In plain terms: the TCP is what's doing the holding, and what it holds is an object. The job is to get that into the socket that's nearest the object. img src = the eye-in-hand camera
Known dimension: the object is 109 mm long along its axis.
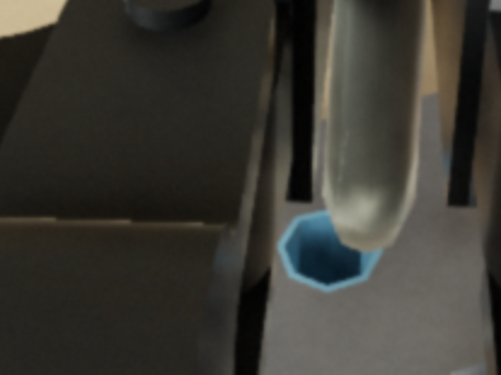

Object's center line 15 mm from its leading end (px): [373, 123]
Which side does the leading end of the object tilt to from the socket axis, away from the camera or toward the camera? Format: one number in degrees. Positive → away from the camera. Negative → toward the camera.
0
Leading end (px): [367, 225]
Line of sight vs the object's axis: 44°
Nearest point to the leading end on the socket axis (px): [332, 194]
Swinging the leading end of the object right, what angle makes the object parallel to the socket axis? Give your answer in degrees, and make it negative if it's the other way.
0
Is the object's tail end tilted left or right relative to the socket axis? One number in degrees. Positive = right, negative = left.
0
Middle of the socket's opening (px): [330, 247]
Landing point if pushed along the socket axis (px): [363, 279]
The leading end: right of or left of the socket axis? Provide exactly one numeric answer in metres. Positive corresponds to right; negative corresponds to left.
+0.004
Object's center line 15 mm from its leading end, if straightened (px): [374, 124]
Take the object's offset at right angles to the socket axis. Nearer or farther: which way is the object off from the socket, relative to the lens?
Nearer
